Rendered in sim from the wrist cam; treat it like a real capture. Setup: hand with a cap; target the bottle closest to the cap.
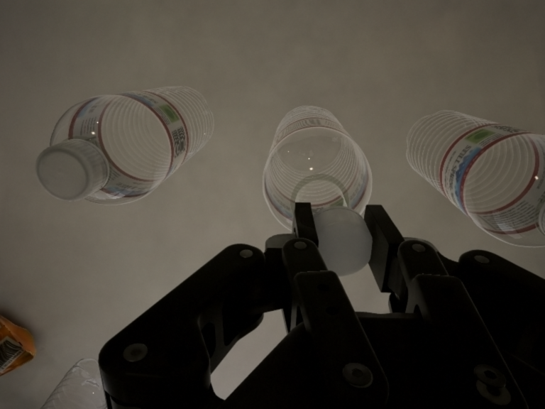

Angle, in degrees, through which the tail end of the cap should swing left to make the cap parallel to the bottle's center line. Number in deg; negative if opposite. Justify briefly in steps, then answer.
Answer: Leading end at (335, 233)
10 mm back along its center line: (339, 244)
If it were straight, that would be at (337, 243)
The difference has a component of 1.0 px right
At about 2.36 px/mm, that's 1.0 / 2.36 = 0.4 mm
Its tail end leans asin(0.4 / 10) = 2° that way, so its leading end points left
Answer: 2

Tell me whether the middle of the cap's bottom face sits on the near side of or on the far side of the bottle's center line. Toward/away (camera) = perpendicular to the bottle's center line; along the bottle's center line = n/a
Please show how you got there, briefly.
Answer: Leading end at (335, 233), bottle at (319, 203)
Gap along the axis ≈ 20.5 mm
Pushed straight on, it lands at (331, 216)
Its miss has a component of 16.0 px to the far side
Scale that way ≈ 1.85 px/mm
Offset = 16.0 / 1.85 = 8.6 mm
Answer: far side

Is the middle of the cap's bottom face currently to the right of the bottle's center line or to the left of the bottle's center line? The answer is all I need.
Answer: right
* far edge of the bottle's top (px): (325, 229)
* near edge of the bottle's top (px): (313, 175)
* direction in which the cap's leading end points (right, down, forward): [0.00, -0.39, 0.92]
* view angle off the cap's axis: 29°
